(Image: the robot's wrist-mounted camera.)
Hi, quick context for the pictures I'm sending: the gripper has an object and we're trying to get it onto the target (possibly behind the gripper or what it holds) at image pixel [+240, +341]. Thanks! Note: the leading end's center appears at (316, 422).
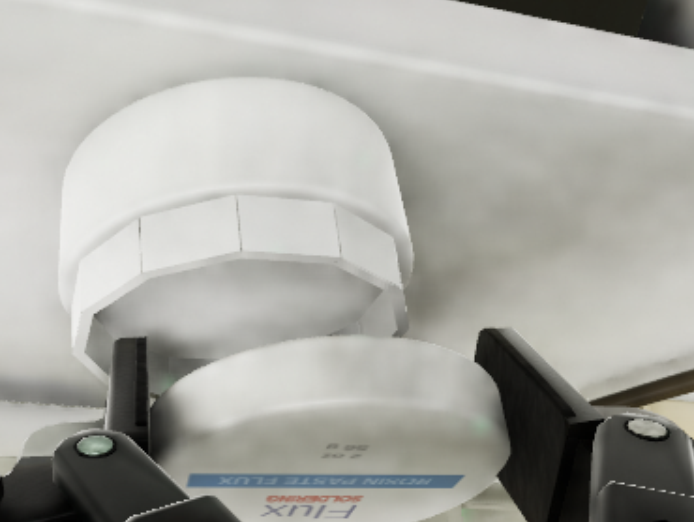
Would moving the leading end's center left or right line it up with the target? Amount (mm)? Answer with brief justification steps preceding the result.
Leading end at (316, 422), target at (240, 341)
Gap along the axis ≈ 9.6 mm
Pushed straight on, it lands at (310, 374)
Its miss has a component of 65.7 px right
Scale that way ≈ 5.61 px/mm
Offset = 65.7 / 5.61 = 11.7 mm
So: Left, 11.7 mm
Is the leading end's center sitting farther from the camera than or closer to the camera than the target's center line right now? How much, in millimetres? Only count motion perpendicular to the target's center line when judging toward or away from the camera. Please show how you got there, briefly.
Leading end at (316, 422), target at (240, 341)
Gap along the axis ≈ 9.6 mm
Pushed straight on, it lands at (310, 374)
Its miss has a component of 40.1 px farther from the camera
Scale that way ≈ 2.32 px/mm
Offset = 40.1 / 2.32 = 17.3 mm
So: Farther, 17.3 mm
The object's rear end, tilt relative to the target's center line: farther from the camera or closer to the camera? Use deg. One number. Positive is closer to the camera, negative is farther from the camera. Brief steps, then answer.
If it were straight, the object would be seen about 70° from end-on
It's seen about 65° from end-on
Its rear end leans 70 - 65 = 5° closer to the camera, so its leading end points farther from the camera
So: +5
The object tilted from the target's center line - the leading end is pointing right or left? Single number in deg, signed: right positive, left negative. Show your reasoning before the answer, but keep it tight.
Leading end at (316, 422)
10 mm back along its center line: (322, 472)
If it were straight, that would be at (322, 474)
The difference has a component of 0.3 px left
At about 5.65 px/mm, that's 0.3 / 5.65 = 0.1 mm
Its rear end leans asin(0.1 / 10) = 1° that way, so its leading end points right
So: +1
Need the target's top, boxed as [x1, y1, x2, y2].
[73, 252, 409, 404]
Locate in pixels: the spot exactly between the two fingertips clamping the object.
(306, 367)
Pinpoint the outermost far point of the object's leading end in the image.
(317, 484)
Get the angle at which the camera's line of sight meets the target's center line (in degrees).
64°
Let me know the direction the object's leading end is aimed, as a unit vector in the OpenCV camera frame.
[-0.04, -0.89, 0.46]
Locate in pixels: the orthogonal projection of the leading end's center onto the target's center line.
(245, 393)
